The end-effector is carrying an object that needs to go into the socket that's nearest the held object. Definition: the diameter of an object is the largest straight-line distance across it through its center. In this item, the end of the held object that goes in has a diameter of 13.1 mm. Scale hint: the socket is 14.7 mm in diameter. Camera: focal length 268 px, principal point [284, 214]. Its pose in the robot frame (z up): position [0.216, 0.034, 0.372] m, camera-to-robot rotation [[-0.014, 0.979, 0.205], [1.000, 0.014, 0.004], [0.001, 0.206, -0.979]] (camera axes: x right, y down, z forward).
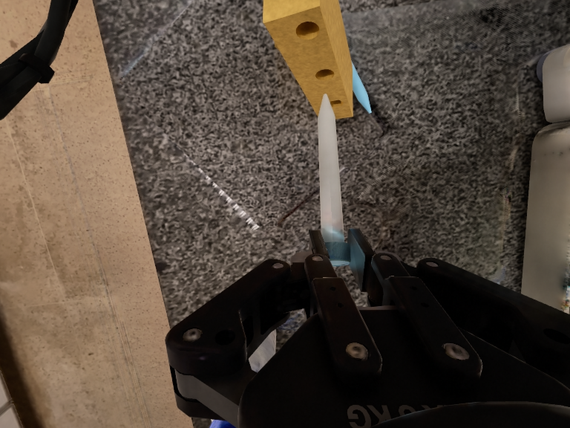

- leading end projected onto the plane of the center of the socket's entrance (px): [325, 75]
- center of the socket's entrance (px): [324, 75]
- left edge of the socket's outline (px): [315, 75]
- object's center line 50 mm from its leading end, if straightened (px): [325, 156]
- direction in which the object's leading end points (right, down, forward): [0.01, -0.94, 0.35]
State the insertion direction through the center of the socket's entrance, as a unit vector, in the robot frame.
[-0.96, 0.00, -0.30]
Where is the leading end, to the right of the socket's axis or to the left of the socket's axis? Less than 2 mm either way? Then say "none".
none
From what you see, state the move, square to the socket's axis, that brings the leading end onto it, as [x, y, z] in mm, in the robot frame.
[0.0, -0.2, -0.1]
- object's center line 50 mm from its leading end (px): [328, 148]
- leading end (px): [325, 95]
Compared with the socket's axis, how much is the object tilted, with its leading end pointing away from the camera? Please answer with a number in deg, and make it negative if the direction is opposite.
+15
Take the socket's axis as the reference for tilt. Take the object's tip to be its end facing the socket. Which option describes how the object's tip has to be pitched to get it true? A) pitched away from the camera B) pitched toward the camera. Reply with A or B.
B
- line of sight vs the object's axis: 46 deg
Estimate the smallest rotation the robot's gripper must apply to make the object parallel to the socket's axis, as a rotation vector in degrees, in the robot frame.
[0, 15, 0]
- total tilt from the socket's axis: 15 deg
